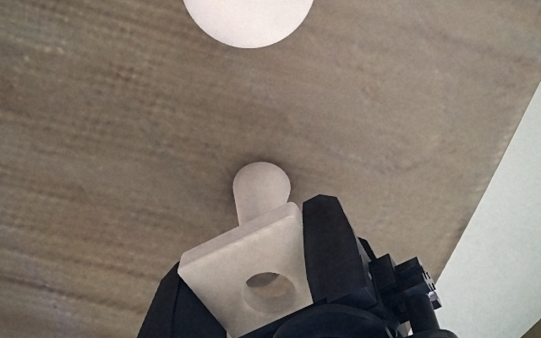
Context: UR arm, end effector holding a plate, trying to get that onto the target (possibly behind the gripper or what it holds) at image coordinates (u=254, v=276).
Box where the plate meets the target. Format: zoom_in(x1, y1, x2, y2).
zoom_in(130, 48, 420, 338)
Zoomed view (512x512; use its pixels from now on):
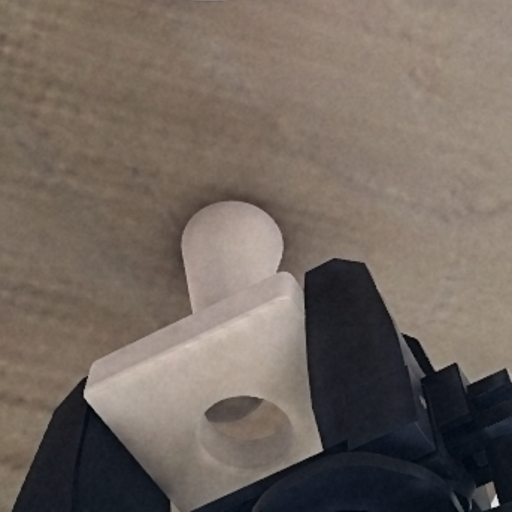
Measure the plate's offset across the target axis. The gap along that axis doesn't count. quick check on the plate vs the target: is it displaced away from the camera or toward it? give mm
toward the camera, 1.8 mm
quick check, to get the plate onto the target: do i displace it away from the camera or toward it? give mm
away from the camera, 1.8 mm
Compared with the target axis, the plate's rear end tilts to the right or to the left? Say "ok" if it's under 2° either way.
ok
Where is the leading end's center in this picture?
x=249, y=400
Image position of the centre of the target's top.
x=219, y=403
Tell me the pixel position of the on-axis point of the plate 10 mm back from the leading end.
x=247, y=435
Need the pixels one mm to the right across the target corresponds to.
5.2
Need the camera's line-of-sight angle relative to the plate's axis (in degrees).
38°
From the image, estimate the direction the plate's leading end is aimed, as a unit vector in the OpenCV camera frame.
[0.04, -0.47, 0.88]
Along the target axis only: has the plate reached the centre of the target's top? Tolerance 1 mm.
Yes
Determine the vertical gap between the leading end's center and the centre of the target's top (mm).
0.9 mm
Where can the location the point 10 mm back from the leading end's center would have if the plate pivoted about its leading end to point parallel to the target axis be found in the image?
x=248, y=435
